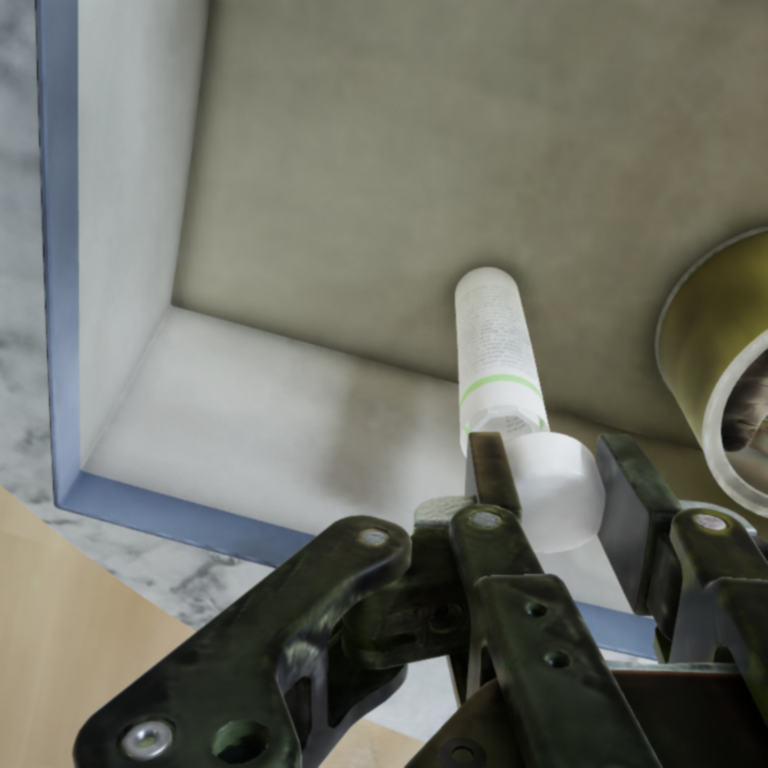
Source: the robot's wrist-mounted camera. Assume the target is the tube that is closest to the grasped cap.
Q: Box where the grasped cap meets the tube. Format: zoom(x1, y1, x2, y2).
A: zoom(380, 260, 650, 530)
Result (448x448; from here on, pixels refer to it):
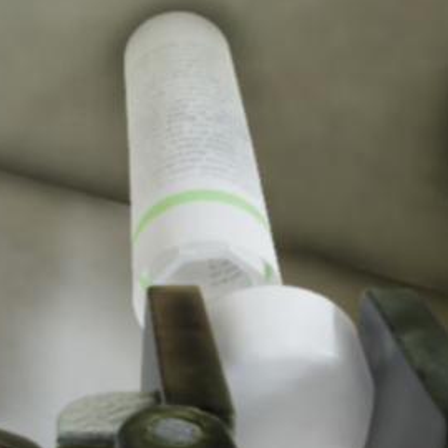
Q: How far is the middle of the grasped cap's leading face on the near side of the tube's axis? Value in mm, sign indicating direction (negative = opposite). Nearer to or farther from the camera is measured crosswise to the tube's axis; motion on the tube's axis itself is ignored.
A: 7.9
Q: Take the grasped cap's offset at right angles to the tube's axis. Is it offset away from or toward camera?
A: Toward
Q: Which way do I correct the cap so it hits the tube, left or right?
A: left
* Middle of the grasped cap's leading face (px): (269, 356)
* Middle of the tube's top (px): (208, 300)
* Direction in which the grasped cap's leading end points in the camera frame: [0.05, -0.49, 0.87]
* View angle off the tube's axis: 35°
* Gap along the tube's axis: 26.7 mm
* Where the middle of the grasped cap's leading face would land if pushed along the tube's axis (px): (248, 251)
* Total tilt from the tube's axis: 1°
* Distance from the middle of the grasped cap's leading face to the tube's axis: 10.9 mm
